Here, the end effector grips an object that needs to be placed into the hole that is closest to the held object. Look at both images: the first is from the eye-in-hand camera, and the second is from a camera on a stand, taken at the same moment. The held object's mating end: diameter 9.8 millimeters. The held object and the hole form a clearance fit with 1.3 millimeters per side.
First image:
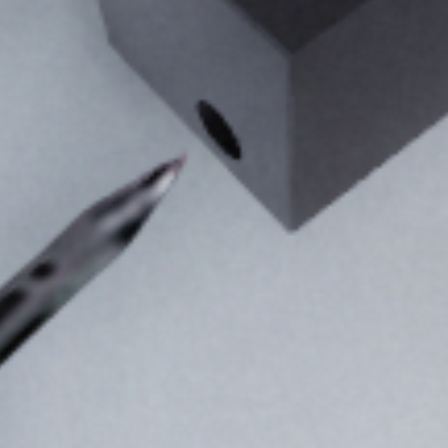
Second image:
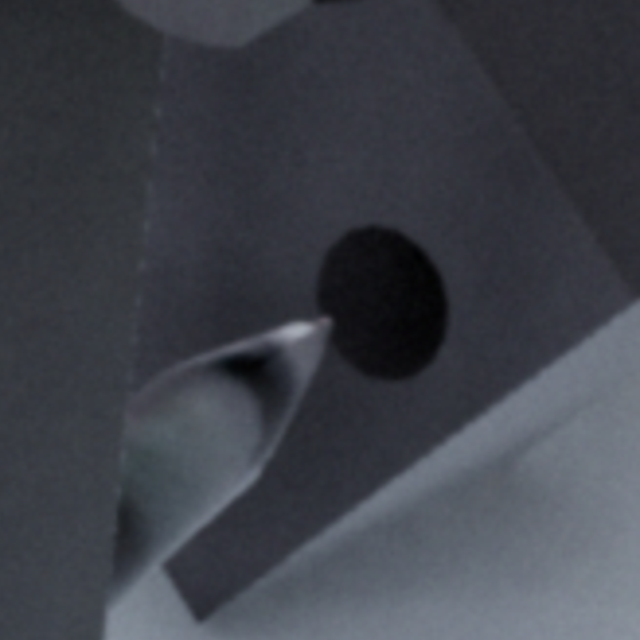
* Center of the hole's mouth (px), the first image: [218, 130]
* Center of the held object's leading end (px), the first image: [186, 155]
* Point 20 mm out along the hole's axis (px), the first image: [126, 197]
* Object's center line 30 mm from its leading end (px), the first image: [55, 273]
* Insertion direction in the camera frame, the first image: [0.80, -0.56, 0.21]
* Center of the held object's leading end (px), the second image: [327, 323]
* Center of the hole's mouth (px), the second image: [381, 304]
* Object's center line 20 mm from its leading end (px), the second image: [193, 438]
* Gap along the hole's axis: 7.3 mm
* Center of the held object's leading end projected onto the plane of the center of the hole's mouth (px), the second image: [383, 301]
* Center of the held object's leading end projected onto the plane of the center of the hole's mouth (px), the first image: [220, 131]

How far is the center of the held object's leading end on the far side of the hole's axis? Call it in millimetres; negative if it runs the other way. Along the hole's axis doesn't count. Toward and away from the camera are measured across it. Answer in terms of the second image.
-0.3

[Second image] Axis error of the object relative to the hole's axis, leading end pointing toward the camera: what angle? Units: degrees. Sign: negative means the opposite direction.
-4

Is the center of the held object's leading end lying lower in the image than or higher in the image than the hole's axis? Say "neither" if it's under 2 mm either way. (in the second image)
neither

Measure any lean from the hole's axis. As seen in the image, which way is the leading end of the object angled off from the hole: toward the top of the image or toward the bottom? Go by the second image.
top

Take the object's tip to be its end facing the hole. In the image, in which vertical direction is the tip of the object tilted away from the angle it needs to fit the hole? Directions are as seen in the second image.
Up

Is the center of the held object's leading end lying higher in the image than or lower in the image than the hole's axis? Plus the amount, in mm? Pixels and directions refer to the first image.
Lower, 0.3 mm

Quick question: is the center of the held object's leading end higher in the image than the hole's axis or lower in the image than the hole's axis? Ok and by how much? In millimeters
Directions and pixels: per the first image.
Lower, 0.3 mm
